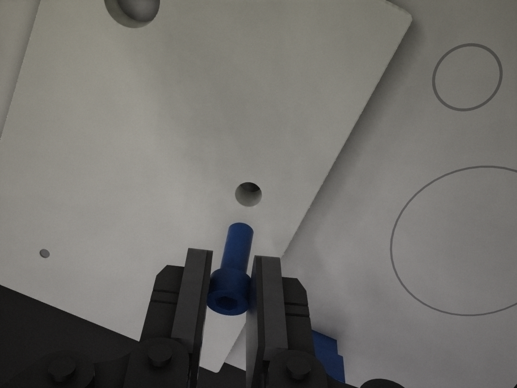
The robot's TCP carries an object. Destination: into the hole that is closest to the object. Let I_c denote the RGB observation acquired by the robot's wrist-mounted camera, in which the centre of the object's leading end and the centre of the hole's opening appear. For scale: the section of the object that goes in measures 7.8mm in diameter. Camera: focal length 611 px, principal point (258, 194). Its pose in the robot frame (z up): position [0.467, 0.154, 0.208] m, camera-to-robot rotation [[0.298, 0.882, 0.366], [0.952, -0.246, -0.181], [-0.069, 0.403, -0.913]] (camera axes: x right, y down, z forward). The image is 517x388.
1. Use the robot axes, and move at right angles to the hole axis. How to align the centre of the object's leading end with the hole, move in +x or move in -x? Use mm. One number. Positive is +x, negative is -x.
-1.5
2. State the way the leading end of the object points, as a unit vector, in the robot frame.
[-0.34, 0.17, -0.92]
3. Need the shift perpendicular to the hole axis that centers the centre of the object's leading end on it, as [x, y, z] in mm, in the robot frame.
[-1.5, 0.8, 0.0]
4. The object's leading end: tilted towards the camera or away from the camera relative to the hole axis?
towards
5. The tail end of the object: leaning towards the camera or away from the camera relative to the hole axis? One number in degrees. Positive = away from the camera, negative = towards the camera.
22
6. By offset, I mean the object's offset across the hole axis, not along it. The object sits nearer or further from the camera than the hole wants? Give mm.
Further, 1.7 mm.
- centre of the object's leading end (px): (241, 230)
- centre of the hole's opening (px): (248, 194)
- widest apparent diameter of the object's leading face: 26 px
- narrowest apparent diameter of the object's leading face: 16 px
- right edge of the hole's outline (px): (261, 197)
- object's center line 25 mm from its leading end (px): (227, 298)
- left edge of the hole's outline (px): (235, 192)
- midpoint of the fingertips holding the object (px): (229, 295)
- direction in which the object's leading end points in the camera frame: [0.13, -0.72, 0.69]
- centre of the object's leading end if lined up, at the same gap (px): (242, 225)
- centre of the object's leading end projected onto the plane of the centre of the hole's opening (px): (247, 199)
